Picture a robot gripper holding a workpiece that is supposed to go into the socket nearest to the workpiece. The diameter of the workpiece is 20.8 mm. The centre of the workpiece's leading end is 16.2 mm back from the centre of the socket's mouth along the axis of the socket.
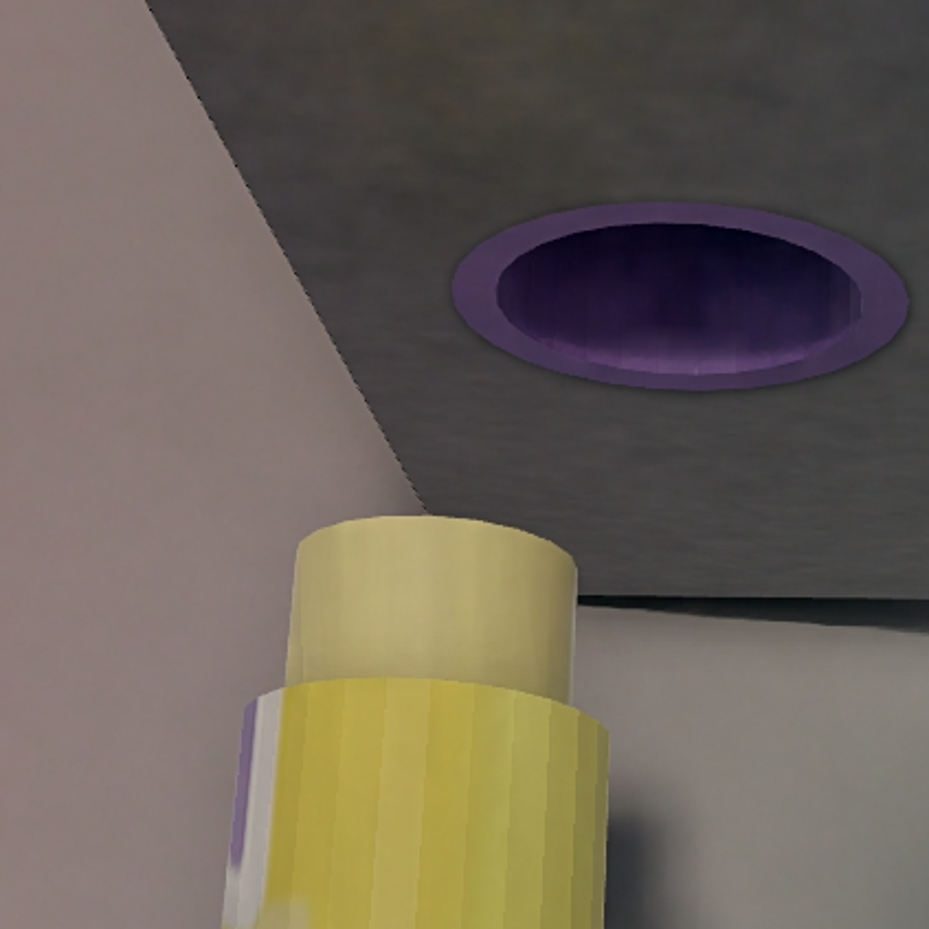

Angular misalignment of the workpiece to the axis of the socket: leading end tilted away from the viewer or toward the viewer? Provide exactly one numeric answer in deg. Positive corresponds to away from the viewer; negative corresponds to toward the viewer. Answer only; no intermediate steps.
0
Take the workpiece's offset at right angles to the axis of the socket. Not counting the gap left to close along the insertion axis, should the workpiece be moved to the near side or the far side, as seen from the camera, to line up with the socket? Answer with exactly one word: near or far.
near
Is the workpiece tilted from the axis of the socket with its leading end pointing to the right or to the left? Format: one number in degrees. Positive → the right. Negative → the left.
-1
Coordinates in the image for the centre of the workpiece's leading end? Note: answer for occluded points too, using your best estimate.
[436, 562]
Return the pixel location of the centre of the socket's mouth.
[678, 303]
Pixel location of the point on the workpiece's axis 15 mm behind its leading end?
[419, 820]
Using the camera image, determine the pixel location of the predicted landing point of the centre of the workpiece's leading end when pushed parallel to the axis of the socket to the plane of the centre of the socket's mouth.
[455, 307]
